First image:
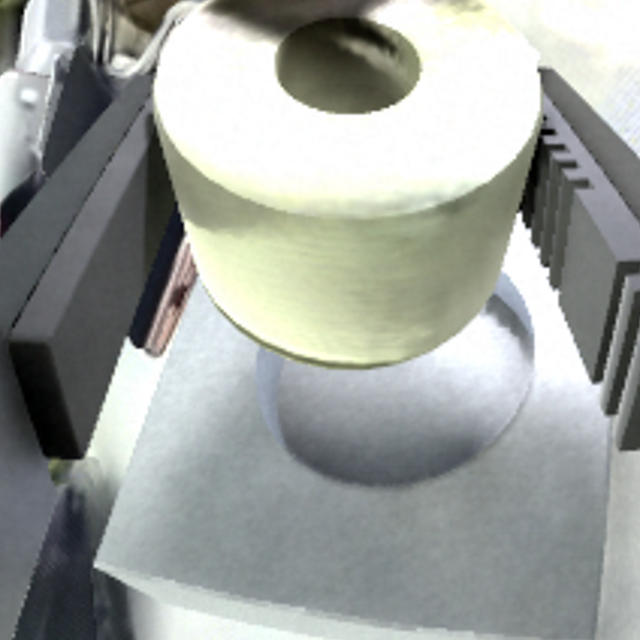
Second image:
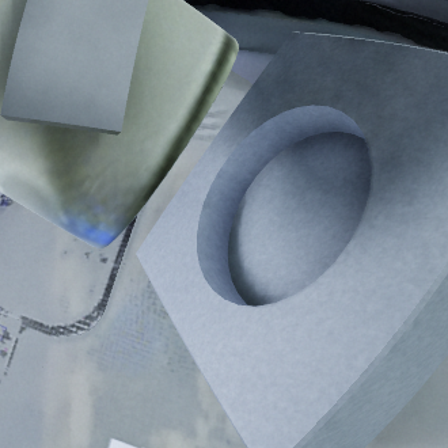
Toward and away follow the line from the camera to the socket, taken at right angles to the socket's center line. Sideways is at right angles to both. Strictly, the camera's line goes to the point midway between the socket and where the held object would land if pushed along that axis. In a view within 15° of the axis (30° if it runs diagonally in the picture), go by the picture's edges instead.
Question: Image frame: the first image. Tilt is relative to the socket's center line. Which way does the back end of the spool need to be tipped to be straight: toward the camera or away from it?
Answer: The back end needs to be tipped away from the camera.
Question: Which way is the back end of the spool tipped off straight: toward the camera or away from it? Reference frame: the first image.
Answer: The back end is tipped toward the camera.
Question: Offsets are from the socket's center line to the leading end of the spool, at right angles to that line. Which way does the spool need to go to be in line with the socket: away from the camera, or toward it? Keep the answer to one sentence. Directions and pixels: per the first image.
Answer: It needs to go toward the camera.
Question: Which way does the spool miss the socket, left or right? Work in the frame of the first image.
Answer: right
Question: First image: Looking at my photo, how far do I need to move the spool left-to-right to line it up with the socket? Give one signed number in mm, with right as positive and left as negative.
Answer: -1.3 mm
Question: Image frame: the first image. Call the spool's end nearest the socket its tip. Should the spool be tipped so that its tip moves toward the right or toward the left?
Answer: Its tip should move toward the right.
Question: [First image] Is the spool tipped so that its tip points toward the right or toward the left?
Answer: Its tip points toward the left.
